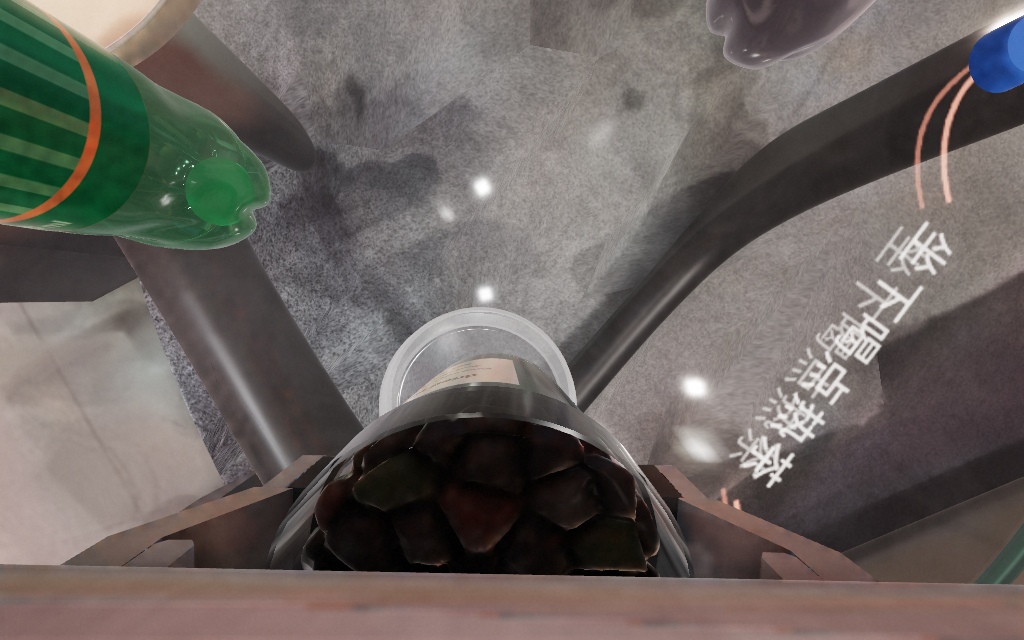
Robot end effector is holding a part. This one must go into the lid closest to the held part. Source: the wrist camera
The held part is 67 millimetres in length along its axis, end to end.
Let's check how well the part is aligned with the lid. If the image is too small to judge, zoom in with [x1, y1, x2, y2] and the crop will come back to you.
[310, 260, 680, 630]
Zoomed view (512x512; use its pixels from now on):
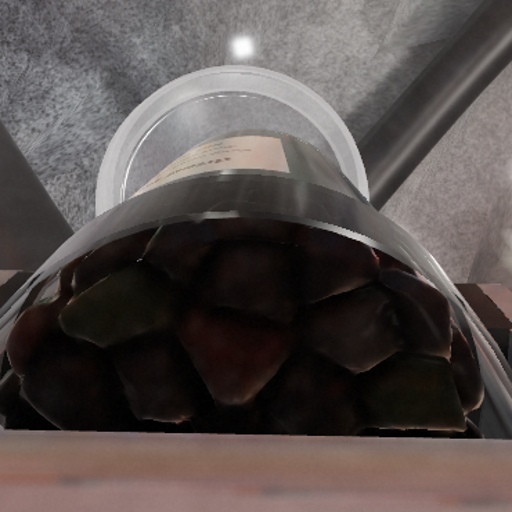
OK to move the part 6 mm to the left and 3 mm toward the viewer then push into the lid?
Not yet. Tilt the part's back end 4 degrees toward the viewer, pivoting on its leading end. Then make that move, and push it straight in.
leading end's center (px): (254, 228)
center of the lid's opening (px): (232, 207)
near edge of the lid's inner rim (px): (255, 90)
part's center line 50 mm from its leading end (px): (244, 381)
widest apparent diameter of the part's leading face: 207 px
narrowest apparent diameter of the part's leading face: 195 px
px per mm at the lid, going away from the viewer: 3.9
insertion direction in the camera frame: [-0.01, -0.07, 1.00]
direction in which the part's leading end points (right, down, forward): [-0.02, -0.14, 0.99]
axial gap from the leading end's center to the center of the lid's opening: 3 mm
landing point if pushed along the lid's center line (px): (255, 224)
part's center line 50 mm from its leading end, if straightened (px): (239, 356)
